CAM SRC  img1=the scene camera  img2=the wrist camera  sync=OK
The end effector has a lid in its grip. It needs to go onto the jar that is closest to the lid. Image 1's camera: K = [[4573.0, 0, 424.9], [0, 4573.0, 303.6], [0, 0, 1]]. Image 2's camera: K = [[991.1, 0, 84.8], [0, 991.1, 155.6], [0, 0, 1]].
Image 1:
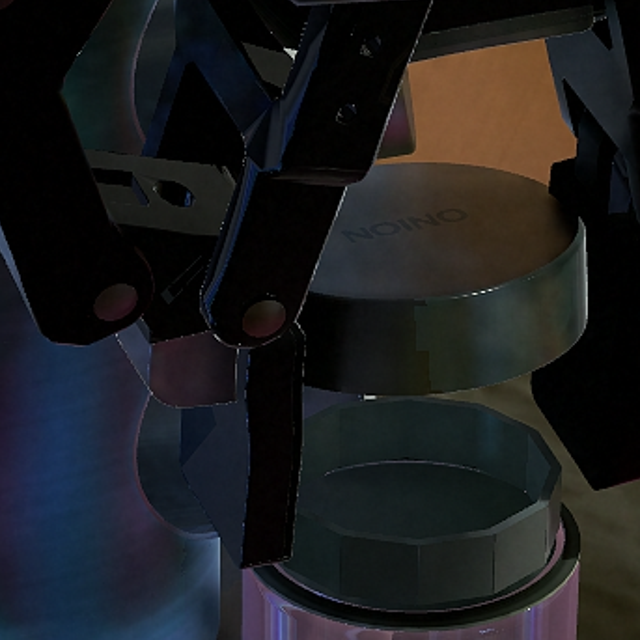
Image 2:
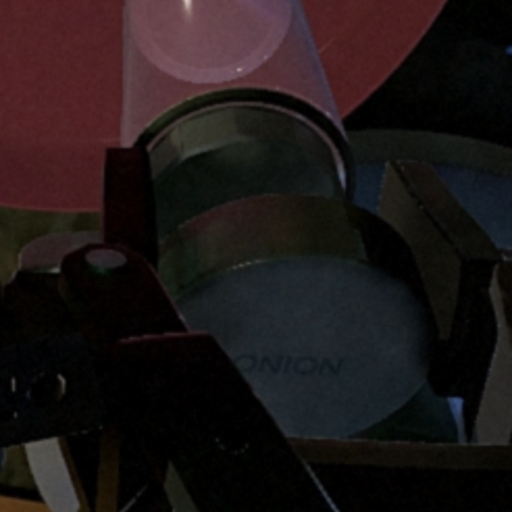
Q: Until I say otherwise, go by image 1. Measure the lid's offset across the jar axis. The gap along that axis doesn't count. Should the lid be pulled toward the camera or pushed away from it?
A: pushed
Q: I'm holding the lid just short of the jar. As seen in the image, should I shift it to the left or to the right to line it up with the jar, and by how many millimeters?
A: To the right, 1 mm
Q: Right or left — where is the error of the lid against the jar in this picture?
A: Left
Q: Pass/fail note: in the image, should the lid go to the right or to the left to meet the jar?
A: To the right
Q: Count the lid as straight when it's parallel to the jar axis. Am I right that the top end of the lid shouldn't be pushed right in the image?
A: No
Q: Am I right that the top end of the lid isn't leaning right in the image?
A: Yes
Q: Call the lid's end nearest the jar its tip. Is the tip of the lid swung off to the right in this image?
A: Yes.
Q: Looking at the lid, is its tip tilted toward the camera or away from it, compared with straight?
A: toward
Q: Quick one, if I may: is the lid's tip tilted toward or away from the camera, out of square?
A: Toward
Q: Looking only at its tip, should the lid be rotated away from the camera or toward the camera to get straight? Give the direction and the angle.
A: Away from the camera, 4°
